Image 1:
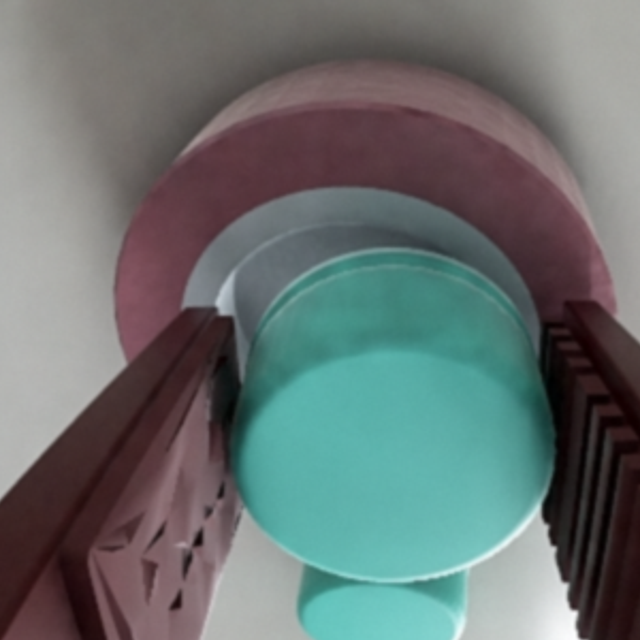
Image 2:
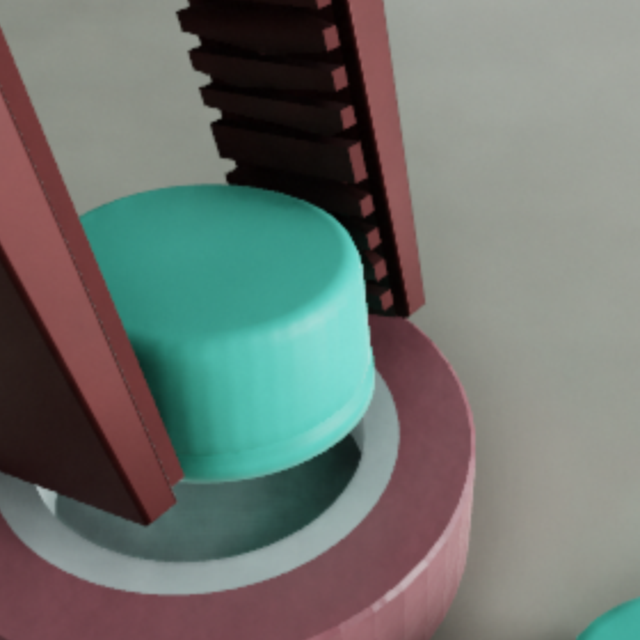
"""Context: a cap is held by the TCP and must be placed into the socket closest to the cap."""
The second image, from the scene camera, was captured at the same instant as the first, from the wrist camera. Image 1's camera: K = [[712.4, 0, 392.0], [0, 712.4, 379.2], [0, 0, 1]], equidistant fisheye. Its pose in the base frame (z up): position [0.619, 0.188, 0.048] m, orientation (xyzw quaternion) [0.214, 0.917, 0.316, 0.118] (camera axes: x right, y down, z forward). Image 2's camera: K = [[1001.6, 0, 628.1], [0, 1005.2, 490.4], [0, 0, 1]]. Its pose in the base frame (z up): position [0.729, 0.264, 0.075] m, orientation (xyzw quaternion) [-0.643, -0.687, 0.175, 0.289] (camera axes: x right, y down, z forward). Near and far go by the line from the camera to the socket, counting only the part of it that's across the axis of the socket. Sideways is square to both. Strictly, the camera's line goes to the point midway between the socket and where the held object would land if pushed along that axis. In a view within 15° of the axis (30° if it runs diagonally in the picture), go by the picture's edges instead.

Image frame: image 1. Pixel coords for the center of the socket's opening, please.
[356, 356]

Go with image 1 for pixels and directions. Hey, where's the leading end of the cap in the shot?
[392, 381]

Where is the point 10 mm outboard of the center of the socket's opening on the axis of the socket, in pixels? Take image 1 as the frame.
[346, 411]

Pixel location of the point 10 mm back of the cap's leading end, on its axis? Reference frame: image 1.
[392, 434]

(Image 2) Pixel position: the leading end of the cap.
[227, 383]

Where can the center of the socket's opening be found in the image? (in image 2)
[204, 432]

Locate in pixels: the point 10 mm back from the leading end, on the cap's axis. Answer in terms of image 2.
[212, 310]

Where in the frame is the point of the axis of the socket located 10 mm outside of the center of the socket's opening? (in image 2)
[190, 372]

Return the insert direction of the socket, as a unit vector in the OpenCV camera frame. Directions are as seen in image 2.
[-0.17, 0.61, 0.77]

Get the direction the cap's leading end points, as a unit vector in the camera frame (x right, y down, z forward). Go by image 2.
[-0.12, 0.71, 0.69]

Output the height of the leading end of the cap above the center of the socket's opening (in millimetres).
4 mm

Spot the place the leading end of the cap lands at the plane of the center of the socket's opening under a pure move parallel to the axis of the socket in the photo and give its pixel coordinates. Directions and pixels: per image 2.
[232, 409]

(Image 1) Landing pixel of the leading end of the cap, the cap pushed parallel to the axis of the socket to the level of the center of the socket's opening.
[395, 357]

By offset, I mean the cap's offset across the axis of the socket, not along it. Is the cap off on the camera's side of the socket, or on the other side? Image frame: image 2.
the other side

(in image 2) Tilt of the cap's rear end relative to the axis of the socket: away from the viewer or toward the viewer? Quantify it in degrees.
Away, 8°

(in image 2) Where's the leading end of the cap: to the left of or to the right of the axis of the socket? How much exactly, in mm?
Right, 4 mm

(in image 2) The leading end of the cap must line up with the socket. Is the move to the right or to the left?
Left
